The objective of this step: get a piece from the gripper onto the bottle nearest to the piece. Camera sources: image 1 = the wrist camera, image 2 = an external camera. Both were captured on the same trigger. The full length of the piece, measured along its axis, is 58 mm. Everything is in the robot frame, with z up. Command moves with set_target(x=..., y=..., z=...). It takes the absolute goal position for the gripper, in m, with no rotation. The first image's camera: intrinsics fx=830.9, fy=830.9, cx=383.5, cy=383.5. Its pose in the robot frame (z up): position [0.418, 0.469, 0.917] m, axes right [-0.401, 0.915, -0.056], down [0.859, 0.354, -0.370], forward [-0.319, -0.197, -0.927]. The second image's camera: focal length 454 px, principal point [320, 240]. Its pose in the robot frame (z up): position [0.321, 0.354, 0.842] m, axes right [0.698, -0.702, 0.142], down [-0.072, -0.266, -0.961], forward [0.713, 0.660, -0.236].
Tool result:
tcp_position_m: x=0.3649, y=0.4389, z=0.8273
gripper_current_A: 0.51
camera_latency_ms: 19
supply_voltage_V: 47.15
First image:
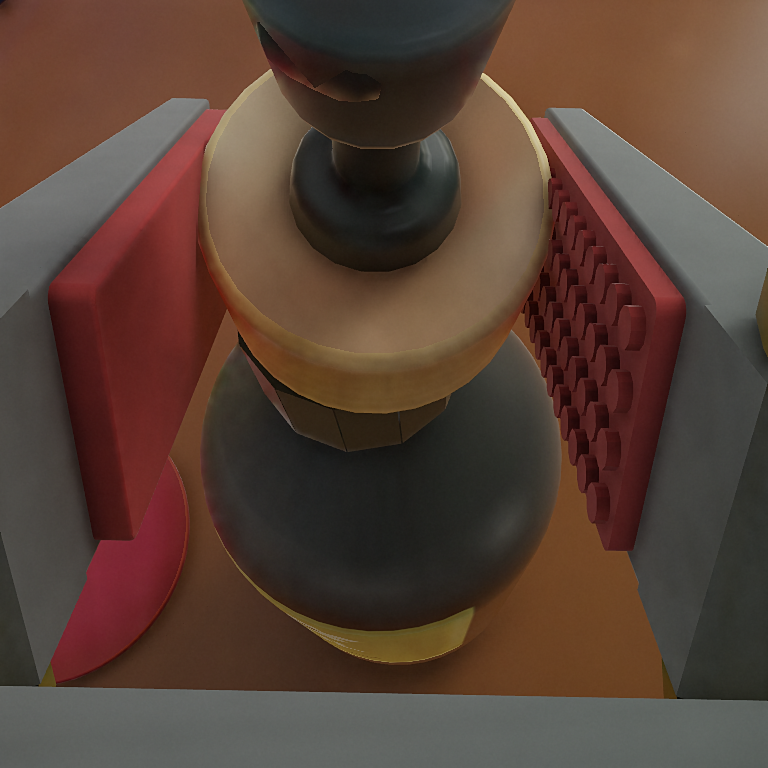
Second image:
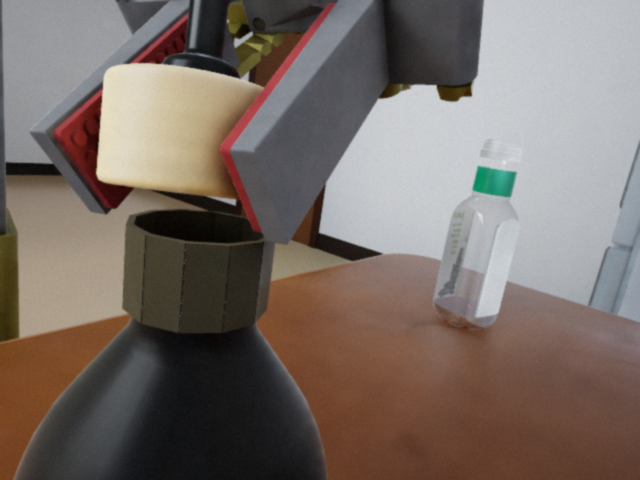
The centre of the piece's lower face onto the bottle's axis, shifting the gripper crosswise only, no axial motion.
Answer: set_target(x=0.3667, y=0.4354, z=0.8273)
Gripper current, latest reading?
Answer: 0.51 A
